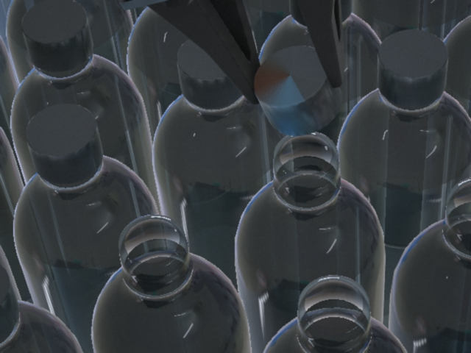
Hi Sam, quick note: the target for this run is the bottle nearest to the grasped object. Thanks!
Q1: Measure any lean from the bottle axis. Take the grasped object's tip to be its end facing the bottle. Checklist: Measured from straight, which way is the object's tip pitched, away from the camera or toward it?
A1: The tip is pitched 2.9° away from the camera.
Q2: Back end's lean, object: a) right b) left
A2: b
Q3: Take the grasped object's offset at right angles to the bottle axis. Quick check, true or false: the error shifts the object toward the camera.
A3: True
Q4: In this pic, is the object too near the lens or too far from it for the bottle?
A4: Too near
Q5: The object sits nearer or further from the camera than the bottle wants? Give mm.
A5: Nearer, 2 mm.
